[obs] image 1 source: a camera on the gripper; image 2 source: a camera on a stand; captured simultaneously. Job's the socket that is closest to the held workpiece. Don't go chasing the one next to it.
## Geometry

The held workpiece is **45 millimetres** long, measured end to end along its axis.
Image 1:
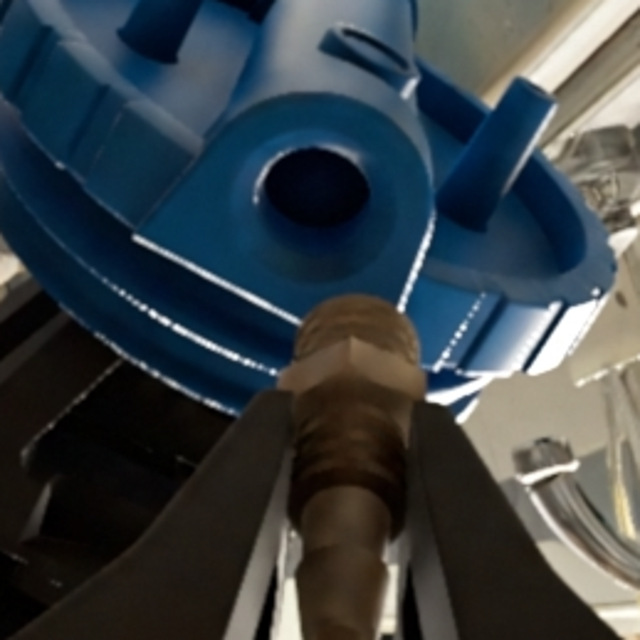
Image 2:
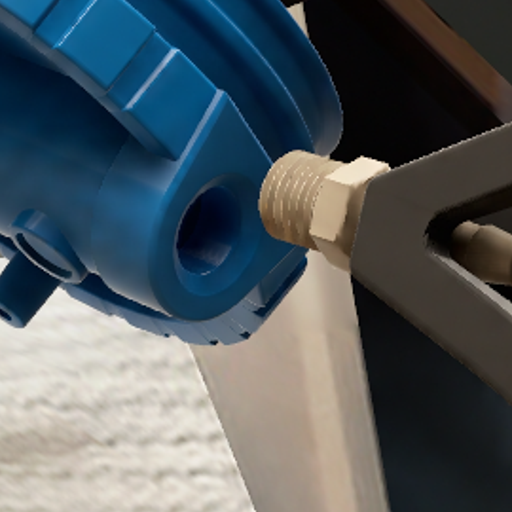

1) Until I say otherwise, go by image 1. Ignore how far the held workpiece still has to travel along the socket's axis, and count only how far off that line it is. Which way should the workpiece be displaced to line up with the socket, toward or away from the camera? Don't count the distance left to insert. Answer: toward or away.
toward
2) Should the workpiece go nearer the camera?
Yes
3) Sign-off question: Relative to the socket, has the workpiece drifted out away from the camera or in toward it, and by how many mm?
Out away from the camera, 9 mm
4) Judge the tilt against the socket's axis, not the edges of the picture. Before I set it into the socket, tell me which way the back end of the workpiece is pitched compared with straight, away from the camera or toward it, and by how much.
Away from the camera by 4°
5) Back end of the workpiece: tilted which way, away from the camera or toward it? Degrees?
Away from the camera, 4°
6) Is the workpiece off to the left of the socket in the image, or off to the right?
It's off to the right.
